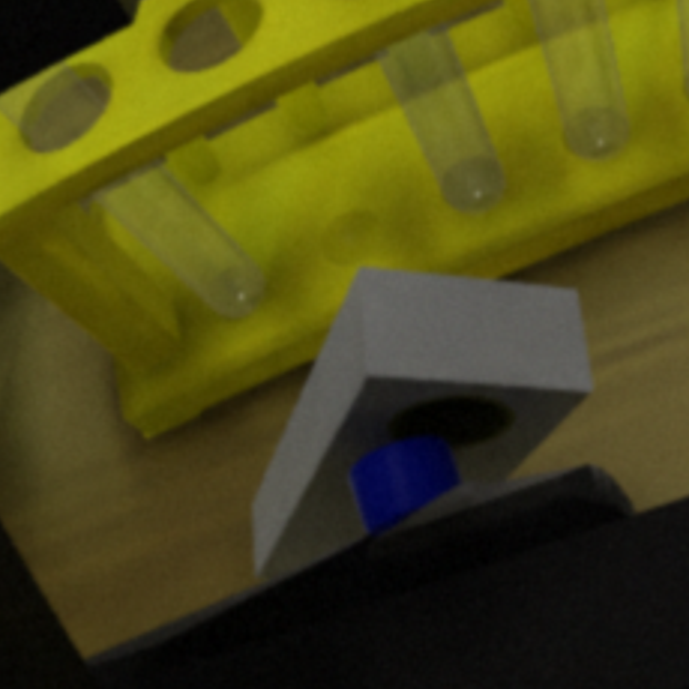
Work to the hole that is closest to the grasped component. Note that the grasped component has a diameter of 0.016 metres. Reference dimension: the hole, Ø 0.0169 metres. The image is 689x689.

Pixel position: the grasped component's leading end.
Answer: (397, 457)
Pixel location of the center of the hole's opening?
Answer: (451, 424)
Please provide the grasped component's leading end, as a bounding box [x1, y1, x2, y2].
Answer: [346, 434, 448, 478]
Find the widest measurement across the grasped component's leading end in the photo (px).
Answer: 107
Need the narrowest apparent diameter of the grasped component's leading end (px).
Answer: 30
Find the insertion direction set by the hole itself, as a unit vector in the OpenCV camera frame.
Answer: [-0.09, -0.93, 0.36]
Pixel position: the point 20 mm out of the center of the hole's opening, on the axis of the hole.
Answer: (464, 552)
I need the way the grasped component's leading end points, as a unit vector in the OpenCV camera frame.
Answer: [-0.32, -0.92, 0.24]
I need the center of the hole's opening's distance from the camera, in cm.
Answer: 15.9 cm
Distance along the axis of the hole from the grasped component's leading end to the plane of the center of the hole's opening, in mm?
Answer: 3 mm
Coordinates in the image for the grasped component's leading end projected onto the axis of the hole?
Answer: (452, 441)
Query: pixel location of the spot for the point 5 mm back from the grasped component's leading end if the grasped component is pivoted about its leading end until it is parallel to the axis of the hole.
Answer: (399, 487)
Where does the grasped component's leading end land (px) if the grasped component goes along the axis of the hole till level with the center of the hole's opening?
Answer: (396, 440)
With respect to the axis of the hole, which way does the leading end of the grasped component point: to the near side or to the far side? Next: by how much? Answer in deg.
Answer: 7 degrees to the near side
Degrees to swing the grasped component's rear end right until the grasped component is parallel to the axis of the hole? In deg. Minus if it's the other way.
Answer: -13
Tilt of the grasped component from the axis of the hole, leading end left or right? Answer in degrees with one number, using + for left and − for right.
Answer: 13
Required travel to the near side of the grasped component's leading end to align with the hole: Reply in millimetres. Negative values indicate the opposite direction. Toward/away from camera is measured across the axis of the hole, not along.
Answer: 4
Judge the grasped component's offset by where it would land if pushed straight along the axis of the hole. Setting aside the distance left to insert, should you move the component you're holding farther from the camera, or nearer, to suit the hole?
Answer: Nearer
